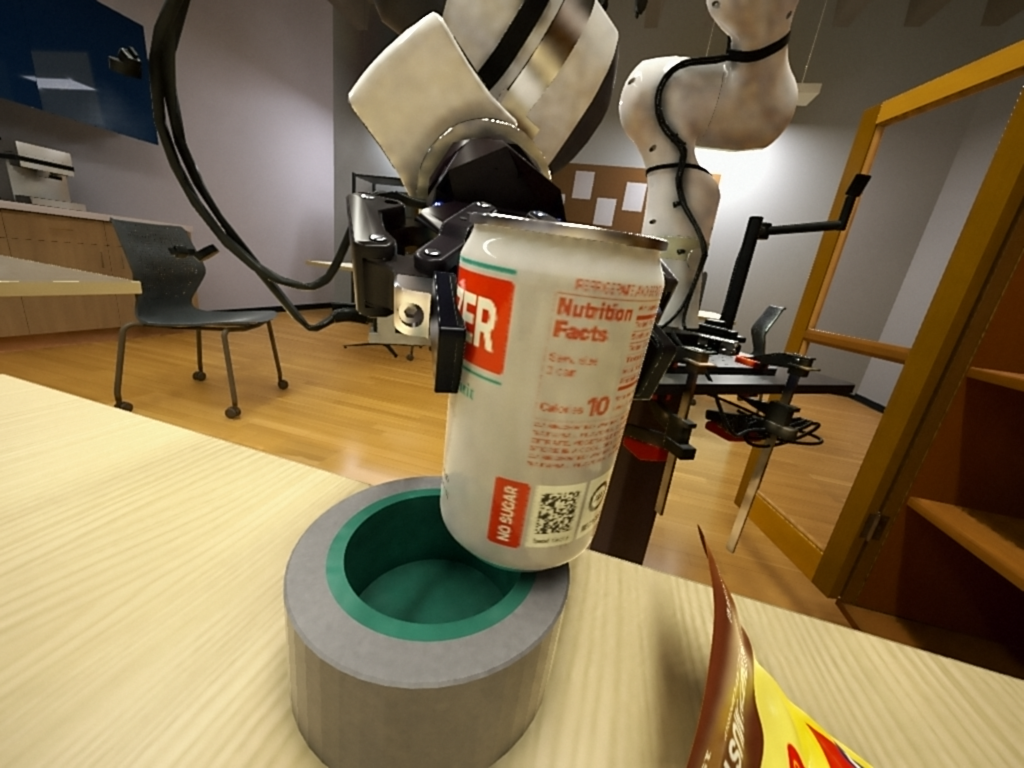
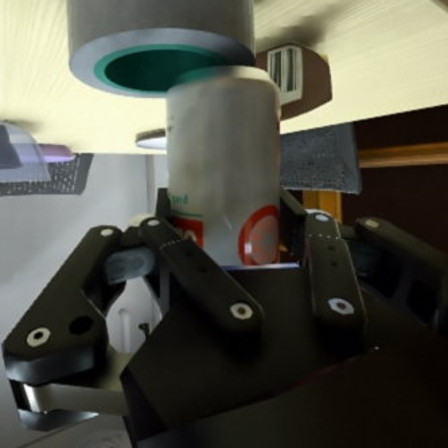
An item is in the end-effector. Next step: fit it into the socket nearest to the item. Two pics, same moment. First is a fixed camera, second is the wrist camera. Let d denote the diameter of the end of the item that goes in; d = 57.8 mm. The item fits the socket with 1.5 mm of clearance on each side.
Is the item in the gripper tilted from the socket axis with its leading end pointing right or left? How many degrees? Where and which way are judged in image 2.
Right, 1°
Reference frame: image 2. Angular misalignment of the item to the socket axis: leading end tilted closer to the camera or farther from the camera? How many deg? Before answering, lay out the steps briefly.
If it were straight, the item would be seen about 72° from end-on
It's seen about 76° from end-on
Its tail end leans 76 - 72 = 4° farther from the camera, so its leading end points closer to the camera
Answer: Closer, 4°
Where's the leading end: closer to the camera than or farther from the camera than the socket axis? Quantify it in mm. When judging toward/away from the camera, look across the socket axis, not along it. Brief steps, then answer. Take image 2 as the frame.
Image 2: leading end at (221, 78), socket at (164, 74)
Image 1: leading end at (515, 522), socket at (438, 545)
Let g be the gap along the axis, d the offset away from image 2's camera, and s the offset to the right in image 2
s ≈ 29.4 mm
In image 2 it looks 2.4 mm out along the axis: 0.94 g + 0.33 d - 0.03 s = 2.4
In image 1 it looks 8.8 mm out along the axis: 0.76 g - 0.64 d + 0.14 s = 8.8
Solving: g = 4.3 mm, d = -2.2 mm
Answer: Closer, 2.2 mm
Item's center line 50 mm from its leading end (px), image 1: (536, 404)
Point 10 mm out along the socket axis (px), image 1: (440, 521)
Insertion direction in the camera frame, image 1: [-0.13, 0.95, 0.29]
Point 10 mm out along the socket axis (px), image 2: (164, 93)
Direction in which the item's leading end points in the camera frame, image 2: [-0.02, -1.00, -0.08]
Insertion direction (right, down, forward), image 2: [-0.04, -1.00, 0.00]
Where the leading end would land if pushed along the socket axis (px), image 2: (220, 70)
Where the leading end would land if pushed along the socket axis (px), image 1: (514, 531)
